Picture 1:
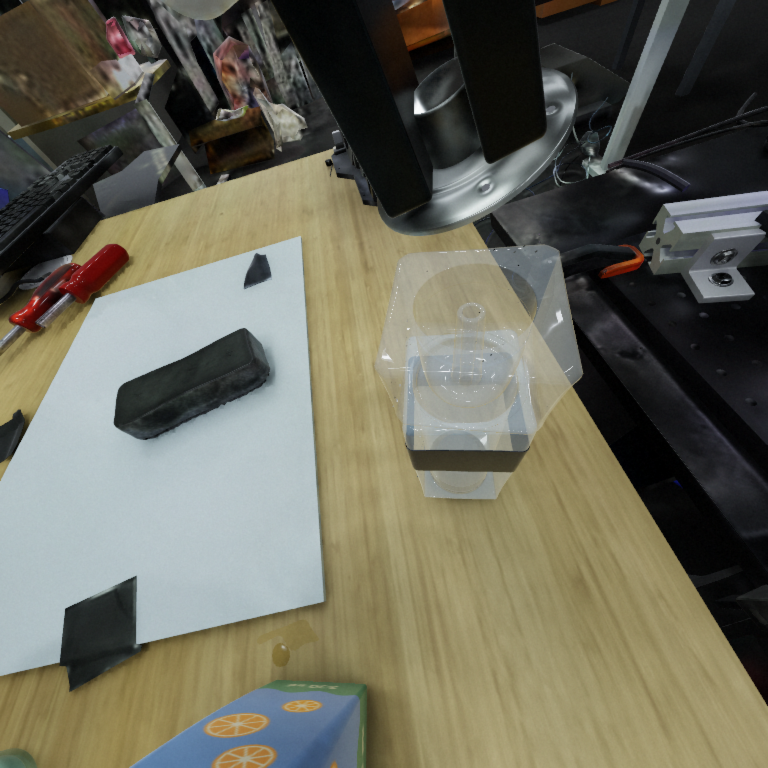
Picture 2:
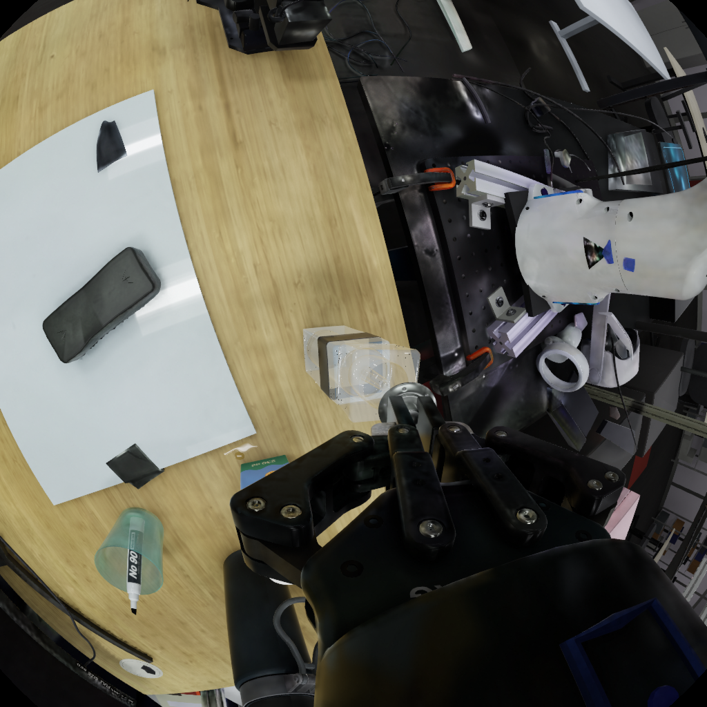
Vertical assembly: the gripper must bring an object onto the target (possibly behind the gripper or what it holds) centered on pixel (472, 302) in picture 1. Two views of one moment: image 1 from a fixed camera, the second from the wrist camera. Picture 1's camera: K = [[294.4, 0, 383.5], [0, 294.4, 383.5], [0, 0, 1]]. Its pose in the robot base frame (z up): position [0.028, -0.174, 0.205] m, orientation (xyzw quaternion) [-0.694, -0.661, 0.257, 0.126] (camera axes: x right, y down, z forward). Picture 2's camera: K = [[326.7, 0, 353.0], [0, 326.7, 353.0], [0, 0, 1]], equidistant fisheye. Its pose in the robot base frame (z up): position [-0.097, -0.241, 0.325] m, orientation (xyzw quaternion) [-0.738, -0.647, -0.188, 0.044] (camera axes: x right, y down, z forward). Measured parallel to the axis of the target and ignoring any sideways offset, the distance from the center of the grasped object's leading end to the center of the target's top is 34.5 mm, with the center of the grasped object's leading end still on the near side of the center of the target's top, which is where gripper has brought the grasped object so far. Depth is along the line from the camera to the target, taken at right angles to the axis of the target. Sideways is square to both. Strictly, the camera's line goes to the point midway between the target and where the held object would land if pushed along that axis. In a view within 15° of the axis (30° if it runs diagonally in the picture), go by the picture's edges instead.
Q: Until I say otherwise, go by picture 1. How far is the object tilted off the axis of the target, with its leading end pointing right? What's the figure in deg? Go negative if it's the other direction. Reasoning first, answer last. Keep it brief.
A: Leading end at x=461, y=156
10 mm back along its center line: x=439, y=85
If it were straight, that would be at x=464, y=69
The difference has a component of 24.4 px left
At about 7.72 px/mm, that's 24.4 / 7.72 = 3.2 mm
Its tail end leans asin(3.2 / 10) = 19° that way, so its leading end points right
Answer: +19

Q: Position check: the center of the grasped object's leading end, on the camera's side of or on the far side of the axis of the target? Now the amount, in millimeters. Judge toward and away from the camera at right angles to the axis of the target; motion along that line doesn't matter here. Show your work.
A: Picture 1: leading end at x=461, y=156, target at x=472, y=302
Picture 2: leading end at x=407, y=409, target at x=386, y=386
Let g be the gap along the axis, d the offset away from picture 1's camera, and s the offset to the right in picture 1
s ≈ -3.6 mm
In picture 1 it looks 22.9 mm out along the axis: 0.72 g + 0.69 d + 0.02 s = 22.9
In picture 2 it looks 15.9 mm out along the axis: 0.5 g - 0.44 d + 0.75 s = 15.9
Solving: g = 34.7 mm, d = -2.9 mm
Answer: camera's side, 2.9 mm

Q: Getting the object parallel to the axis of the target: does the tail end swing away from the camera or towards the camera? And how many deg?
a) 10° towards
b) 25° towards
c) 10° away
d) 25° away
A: c

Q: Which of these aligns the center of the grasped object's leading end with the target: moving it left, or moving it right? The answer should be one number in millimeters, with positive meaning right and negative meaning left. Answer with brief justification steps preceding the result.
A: Leading end at x=461, y=156, target at x=472, y=302
Gap along the axis ≈ 34.5 mm
Pushed straight on, it lands at x=457, y=309
Its miss has a component of 14.1 px left
Scale that way ≈ 3.96 px/mm
Offset = 14.1 / 3.96 = 3.6 mm
Answer: +3.6
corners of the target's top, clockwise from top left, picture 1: x=398, y=251, x=559, y=240, x=587, y=380, x=371, y=372
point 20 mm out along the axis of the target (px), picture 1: x=478, y=229
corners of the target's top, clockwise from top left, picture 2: x=354, y=350, x=421, y=350, x=414, y=418, x=349, y=423
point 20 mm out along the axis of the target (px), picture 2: x=401, y=396
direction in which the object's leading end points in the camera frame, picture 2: [0.00, -0.32, 0.95]
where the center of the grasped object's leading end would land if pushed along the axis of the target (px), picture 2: x=381, y=391

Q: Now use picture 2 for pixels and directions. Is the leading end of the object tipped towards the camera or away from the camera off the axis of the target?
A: away
